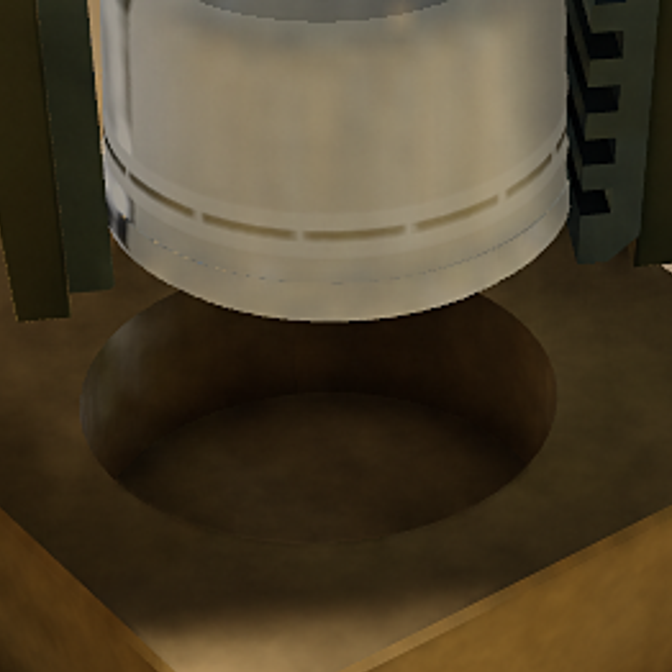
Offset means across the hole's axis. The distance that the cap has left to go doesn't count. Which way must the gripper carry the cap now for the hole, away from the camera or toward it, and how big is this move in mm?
Toward the camera, 6 mm.

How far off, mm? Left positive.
-2 mm
